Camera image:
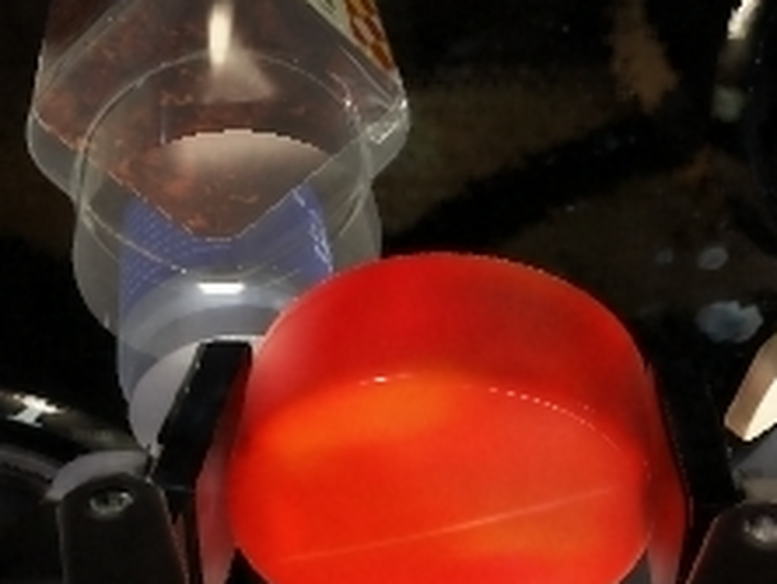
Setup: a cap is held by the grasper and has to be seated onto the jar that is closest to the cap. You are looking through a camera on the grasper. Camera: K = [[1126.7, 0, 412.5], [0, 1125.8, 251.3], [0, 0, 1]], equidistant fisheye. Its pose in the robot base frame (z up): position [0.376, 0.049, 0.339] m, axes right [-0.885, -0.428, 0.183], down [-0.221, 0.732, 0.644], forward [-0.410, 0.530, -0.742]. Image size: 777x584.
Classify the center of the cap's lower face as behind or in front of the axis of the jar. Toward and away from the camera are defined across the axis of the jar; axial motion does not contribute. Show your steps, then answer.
Leading end at [448, 407], jar at [228, 260]
Gap along the axis ≈ 36.6 mm
Pushed straight on, it lands at [402, 241]
Its miss has a component of 12.9 px away from the viewer
Scale that way ≈ 4.65 px/mm
Offset = 12.9 / 4.65 = 2.8 mm
Answer: behind
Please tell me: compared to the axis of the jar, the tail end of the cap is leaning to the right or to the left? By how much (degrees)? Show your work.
Leading end at [448, 407]
20 mm back along its center line: [441, 515]
If it were straight, that would be at [479, 520]
The difference has a component of 36.6 px to the left
At about 7.76 px/mm, that's 36.6 / 7.76 = 4.7 mm
Its tail end leans asin(4.7 / 20) = 14° that way, so its leading end points to the right
Answer: left, 14 deg
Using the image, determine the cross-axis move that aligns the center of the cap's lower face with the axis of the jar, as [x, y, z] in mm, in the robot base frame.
[25.9, 12.0, 0.0]
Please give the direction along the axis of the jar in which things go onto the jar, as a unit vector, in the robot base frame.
[0.00, 0.00, -1.00]
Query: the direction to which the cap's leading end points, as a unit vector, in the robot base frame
[-0.25, -0.04, -0.97]
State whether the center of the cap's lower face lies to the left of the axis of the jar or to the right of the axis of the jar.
right
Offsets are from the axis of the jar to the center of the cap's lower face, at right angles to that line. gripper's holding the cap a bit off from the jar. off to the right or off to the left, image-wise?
to the right
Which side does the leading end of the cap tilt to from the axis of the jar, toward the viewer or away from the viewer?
away
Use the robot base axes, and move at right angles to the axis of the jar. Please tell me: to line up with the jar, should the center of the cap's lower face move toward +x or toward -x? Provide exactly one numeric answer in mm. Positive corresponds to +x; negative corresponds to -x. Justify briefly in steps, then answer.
Move to the right ≈ -28.4 mm, along [-0.86, -0.51, 0.00]
Move away from the viewer ≈ -2.8 mm, along [-0.51, 0.86, 0.00]
x: -28.4 × -0.86 + -2.8 × -0.51 = 25.9 mm
Answer: 25.9
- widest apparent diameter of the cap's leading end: 397 px
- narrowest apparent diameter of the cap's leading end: 280 px
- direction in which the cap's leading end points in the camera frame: [0.06, -0.60, 0.80]
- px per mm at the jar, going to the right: 6.1
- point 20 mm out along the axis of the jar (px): [236, 347]
